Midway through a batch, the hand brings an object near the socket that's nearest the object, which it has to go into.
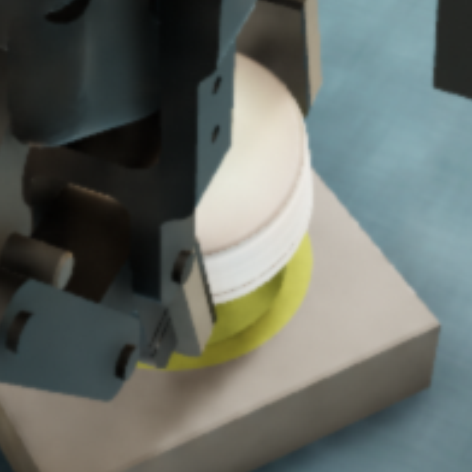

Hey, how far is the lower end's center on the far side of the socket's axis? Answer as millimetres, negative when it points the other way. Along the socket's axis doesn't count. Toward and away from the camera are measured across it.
-2.1

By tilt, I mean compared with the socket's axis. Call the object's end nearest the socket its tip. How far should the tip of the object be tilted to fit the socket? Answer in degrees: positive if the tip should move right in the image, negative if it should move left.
-5.3°

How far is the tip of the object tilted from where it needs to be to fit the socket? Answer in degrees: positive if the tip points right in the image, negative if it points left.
+5.3°

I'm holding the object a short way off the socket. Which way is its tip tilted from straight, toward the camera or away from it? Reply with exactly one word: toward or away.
away

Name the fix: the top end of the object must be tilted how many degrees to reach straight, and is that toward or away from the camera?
14.8 degrees away from the camera
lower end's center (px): [192, 197]
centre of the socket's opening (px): [170, 255]
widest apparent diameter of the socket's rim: 232 px
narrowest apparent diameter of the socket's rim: 179 px
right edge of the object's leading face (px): [312, 191]
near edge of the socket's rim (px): [170, 349]
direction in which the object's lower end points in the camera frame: [0.18, 0.43, 0.88]
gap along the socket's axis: 18.2 mm
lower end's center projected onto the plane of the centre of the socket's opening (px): [192, 264]
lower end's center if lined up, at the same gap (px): [169, 188]
